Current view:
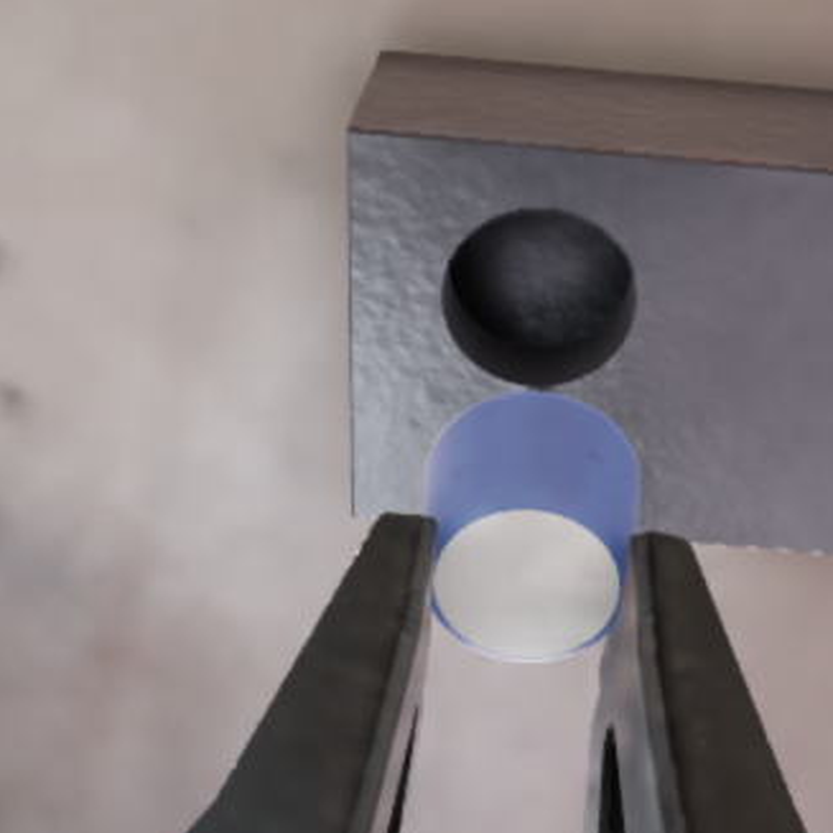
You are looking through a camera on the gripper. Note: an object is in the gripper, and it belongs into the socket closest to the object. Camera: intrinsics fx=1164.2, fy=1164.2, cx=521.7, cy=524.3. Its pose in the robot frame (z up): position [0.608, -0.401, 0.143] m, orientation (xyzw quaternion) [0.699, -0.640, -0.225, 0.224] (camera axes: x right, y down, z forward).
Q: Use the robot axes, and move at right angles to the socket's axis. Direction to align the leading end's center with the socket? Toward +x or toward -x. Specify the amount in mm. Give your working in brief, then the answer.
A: Move to the right ≈ 0.0 mm, along [0.05, -1.00, 0.00]
Move away from the viewer ≈ -5.1 mm, along [-1.00, -0.05, 0.00]
x: 0.0 × 0.05 + -5.1 × -1.0 = 5.1 mm
Answer: +x, 5.1 mm
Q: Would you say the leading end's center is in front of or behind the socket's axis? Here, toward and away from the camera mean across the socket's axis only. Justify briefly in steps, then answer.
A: Leading end at (532, 484), socket at (538, 301)
Gap along the axis ≈ 27.1 mm
Pushed straight in, it lands at (537, 343)
Its miss has a component of 41.9 px away from the viewer
Scale that way ≈ 8.29 px/mm
Offset = 41.9 / 8.29 = 5.1 mm
Answer: behind
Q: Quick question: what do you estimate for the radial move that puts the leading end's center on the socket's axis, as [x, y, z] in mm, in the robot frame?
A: [5.1, 0.3, 0.0]
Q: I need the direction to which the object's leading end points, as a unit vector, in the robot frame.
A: [-0.05, -0.01, -1.00]
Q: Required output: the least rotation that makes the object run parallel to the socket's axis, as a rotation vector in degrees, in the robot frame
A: [1, -3, 0]
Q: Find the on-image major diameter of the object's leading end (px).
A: 215 px
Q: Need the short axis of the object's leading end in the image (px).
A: 181 px
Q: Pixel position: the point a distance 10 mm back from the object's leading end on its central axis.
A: (528, 548)
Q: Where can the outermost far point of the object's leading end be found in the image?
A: (529, 571)
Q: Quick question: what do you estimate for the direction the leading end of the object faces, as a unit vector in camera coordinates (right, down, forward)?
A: [0.04, -0.56, 0.83]
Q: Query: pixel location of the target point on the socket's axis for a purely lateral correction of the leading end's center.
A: (533, 438)
